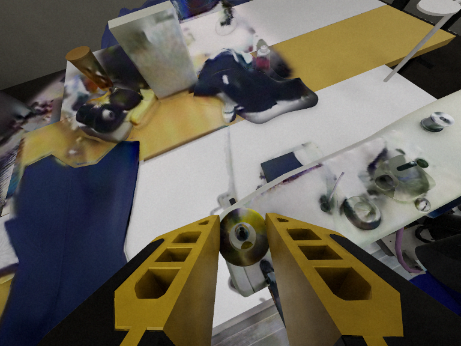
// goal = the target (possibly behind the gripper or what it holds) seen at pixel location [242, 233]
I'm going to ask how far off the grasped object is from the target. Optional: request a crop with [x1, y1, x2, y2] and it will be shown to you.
[190, 180, 290, 280]
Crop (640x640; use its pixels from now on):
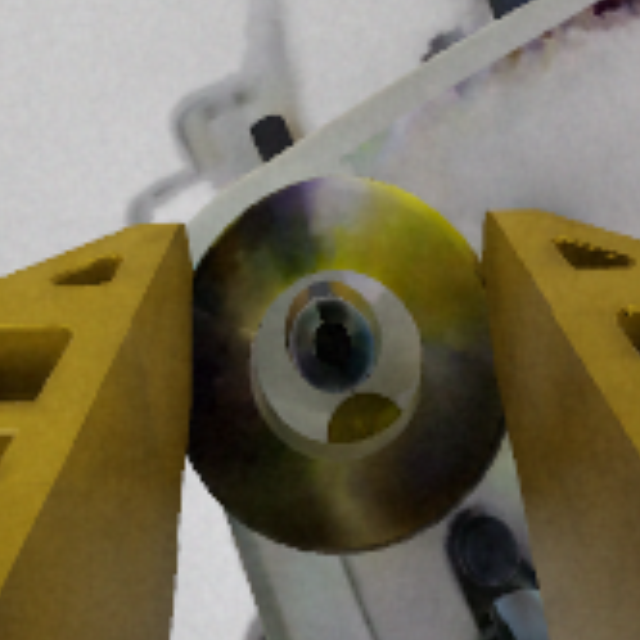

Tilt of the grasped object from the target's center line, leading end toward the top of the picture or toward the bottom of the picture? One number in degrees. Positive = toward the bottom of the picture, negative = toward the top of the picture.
-11.1
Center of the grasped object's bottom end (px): [334, 349]
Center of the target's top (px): [332, 344]
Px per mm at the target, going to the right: 7.6
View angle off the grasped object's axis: 13.3°
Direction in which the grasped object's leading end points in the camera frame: [0.09, 0.19, 0.98]
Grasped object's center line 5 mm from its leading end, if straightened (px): [334, 351]
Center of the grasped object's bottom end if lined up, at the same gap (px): [331, 351]
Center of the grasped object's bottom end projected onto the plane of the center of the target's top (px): [334, 342]
